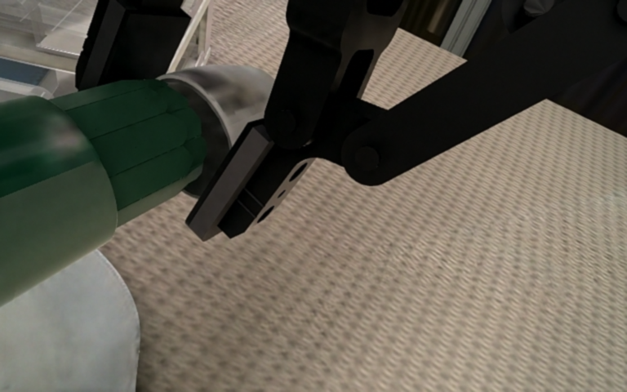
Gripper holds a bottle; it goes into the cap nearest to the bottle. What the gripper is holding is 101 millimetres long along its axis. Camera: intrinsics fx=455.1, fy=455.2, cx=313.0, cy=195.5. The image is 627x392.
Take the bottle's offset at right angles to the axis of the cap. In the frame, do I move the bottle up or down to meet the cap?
down
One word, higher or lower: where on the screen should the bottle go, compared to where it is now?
lower
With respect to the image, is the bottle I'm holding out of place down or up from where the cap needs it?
up
